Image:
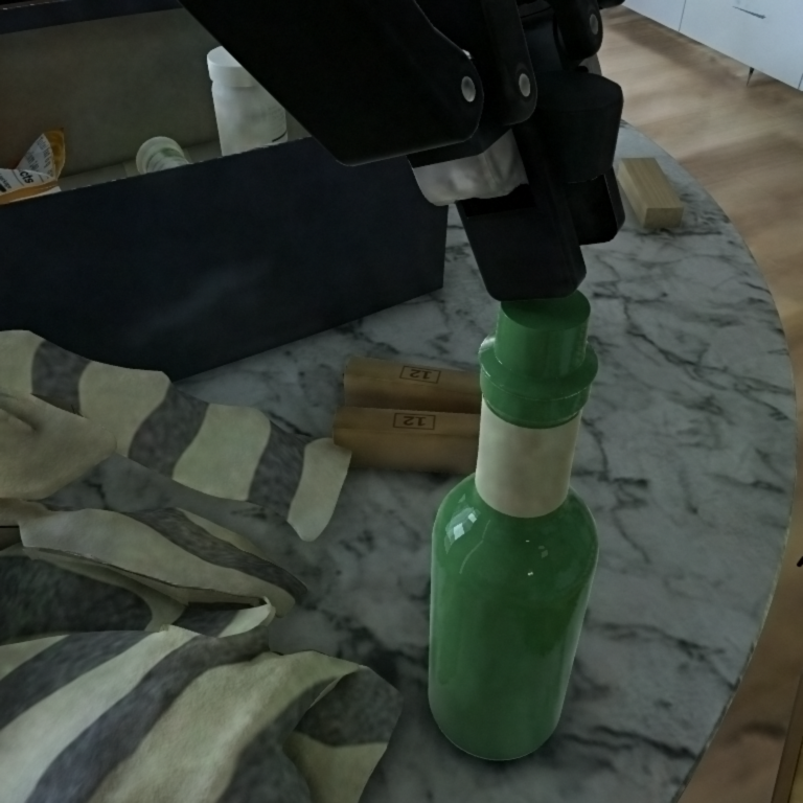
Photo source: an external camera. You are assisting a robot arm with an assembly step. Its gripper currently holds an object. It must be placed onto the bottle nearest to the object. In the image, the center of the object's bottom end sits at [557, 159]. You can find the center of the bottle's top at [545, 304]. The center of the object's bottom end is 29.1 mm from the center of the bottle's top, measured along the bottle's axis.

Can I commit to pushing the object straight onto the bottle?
No. Shift the object 1.3 mm to the right and 10.6 mm nearer to the camera. Then push it straight on.

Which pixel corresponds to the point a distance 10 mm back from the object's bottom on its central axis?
[563, 112]

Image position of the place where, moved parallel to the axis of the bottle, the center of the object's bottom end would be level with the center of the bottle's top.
[542, 277]
